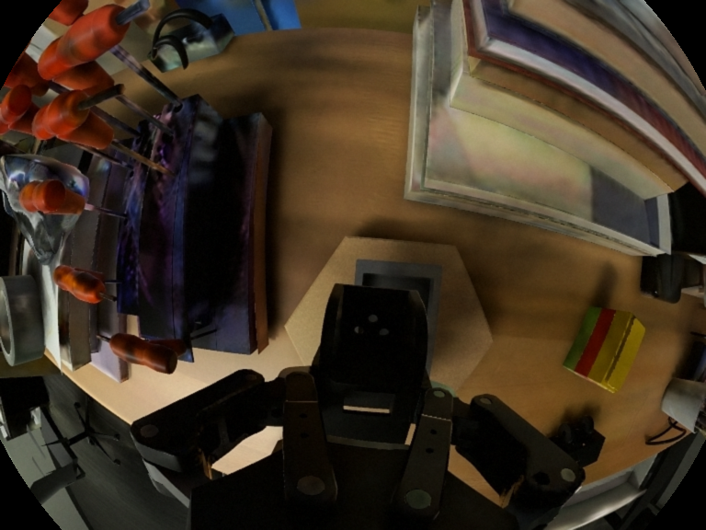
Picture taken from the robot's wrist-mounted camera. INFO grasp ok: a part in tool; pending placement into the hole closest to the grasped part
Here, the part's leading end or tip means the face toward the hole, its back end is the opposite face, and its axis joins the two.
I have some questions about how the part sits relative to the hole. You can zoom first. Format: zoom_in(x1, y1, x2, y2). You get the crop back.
zoom_in(260, 230, 490, 460)
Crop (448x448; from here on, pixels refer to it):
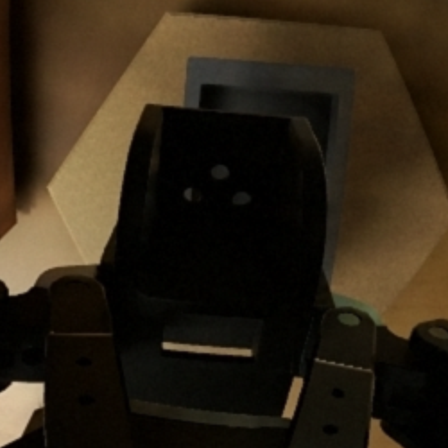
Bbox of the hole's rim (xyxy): [179, 82, 339, 321]
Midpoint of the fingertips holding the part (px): [212, 262]
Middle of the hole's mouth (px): [259, 209]
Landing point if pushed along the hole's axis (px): [211, 215]
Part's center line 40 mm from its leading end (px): [207, 324]

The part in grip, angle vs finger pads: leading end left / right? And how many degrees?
Left, 1.4°

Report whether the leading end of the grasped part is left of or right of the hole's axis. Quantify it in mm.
Left, 17 mm

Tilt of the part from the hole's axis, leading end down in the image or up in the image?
Up

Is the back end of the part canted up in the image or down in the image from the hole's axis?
Down
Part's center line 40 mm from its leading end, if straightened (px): [210, 290]
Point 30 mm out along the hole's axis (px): [268, 232]

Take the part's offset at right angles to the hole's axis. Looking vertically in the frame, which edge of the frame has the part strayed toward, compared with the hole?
The bottom edge

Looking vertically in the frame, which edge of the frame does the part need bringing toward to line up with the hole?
The top edge

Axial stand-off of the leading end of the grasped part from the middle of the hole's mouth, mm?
Unclear when looking along the axis: probably 26 to 46 mm. A side view would help.

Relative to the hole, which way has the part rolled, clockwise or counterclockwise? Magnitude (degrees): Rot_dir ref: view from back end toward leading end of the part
Clockwise, 0.8°
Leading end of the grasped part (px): [211, 239]

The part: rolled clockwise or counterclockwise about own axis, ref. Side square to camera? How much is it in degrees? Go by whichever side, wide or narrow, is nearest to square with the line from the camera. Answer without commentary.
Clockwise, 4.1°
